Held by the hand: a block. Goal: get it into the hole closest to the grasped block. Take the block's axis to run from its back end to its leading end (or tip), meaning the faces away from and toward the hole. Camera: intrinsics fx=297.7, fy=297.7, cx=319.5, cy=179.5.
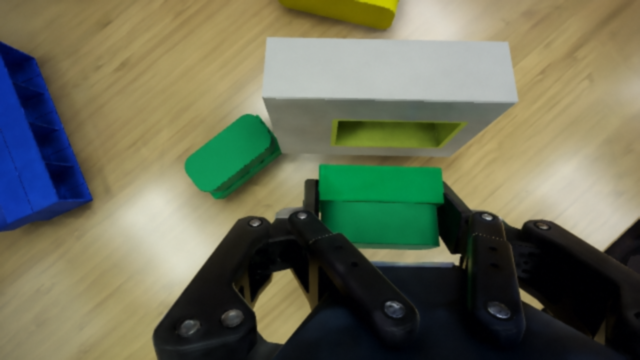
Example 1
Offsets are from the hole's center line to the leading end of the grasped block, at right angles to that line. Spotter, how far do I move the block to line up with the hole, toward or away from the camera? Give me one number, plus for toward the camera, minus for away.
-8 mm
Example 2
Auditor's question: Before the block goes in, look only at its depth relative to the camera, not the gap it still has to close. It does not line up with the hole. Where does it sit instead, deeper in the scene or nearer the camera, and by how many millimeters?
Nearer the camera, 8 mm
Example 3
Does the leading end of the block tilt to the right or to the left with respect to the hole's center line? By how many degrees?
0°
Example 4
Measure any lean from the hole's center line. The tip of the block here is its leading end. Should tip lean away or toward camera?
toward
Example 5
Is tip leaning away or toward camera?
away
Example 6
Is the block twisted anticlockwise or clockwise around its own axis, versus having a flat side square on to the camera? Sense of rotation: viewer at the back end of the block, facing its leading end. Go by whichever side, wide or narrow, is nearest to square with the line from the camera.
Clockwise
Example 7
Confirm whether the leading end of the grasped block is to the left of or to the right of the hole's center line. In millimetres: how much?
11 mm left
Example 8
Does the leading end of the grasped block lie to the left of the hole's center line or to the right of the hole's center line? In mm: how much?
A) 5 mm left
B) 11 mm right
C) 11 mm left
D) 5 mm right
C
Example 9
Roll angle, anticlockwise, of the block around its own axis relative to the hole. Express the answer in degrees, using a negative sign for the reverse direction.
0
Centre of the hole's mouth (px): (392, 135)
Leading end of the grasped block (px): (375, 175)
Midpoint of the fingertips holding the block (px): (373, 193)
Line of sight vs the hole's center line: 66°
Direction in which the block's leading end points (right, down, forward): [0.03, -0.95, 0.31]
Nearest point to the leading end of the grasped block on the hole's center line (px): (394, 178)
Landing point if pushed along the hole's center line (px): (373, 131)
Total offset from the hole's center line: 13 mm
